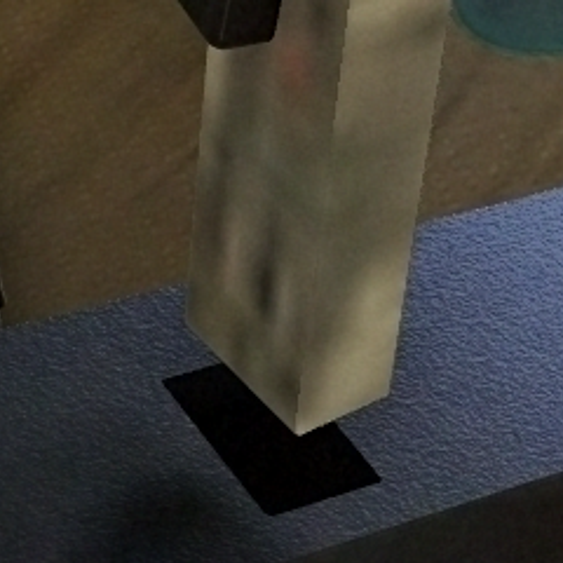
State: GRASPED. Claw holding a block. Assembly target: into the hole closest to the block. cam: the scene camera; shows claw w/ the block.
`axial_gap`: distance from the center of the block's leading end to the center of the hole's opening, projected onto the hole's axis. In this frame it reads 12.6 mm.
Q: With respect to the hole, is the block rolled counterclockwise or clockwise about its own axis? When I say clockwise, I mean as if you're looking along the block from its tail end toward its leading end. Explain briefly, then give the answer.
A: Across its leading end, its midline runs from (238, 380) to (333, 338)
Matched to the hole, that would run from (235, 377) to (336, 341)
So it's rolled about 5° counterclockwise
Final answer: Counterclockwise
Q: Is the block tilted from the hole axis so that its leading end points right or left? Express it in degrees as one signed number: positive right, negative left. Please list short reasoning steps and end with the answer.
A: Leading end at (286, 359)
50 mm back along its center line: (320, 43)
If it were straight, that would be at (355, 38)
The difference has a component of 33.2 px left
At about 8.67 px/mm, that's 33.2 / 8.67 = 3.8 mm
Its tail end leans asin(3.8 / 50) = 4° that way, so its leading end points right
Final answer: 4
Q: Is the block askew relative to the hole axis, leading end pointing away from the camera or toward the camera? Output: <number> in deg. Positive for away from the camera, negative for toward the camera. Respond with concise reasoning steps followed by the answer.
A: If it were straight, the block would be seen about 50° from end-on
It's seen about 47° from end-on
Its tail end leans 50 - 47 = 3° toward the camera, so its leading end points away from the camera
Final answer: 3
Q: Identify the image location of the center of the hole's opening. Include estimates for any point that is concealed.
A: (271, 430)
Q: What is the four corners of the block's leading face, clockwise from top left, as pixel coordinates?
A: (182, 322), (276, 283), (392, 395), (297, 439)
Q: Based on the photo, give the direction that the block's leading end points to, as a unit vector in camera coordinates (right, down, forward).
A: [-0.15, 0.70, 0.70]
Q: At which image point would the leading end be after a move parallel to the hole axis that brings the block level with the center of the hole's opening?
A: (271, 430)
